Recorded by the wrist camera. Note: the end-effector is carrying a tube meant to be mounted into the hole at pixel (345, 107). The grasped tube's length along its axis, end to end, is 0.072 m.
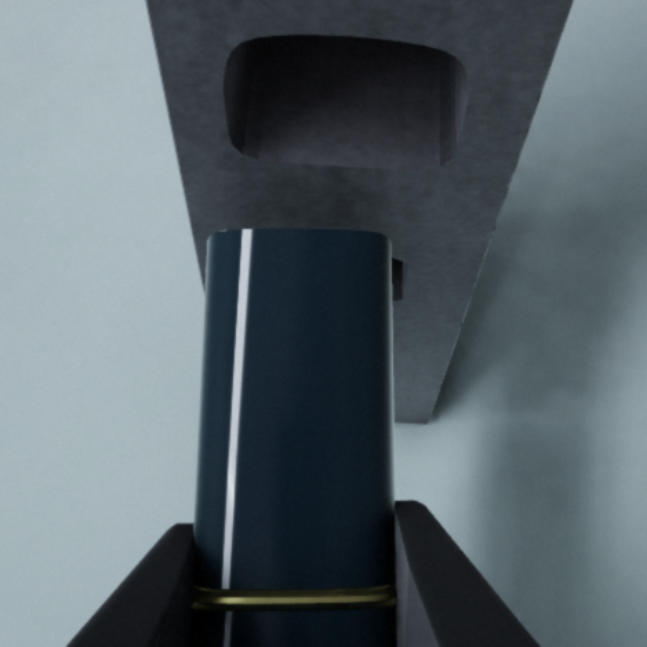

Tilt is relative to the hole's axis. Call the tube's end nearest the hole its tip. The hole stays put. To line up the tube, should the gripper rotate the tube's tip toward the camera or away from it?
Rotate the tip 14° away from the camera.

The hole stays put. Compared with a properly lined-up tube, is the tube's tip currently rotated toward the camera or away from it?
The tip is rotated 14° toward the camera.

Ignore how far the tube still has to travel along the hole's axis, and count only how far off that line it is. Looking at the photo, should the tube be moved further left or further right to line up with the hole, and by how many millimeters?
Further right, 3.8 mm

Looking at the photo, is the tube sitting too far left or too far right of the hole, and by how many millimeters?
Too far left, 3.8 mm

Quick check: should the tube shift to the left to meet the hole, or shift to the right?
It should shift to the right.

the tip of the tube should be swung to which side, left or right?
right

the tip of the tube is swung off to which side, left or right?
left

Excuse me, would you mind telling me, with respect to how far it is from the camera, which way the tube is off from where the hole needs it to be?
Too far from the camera

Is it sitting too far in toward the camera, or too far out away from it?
Too far out away from it

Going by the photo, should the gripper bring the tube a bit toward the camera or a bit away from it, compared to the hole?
A bit toward the camera, 19.6 mm.
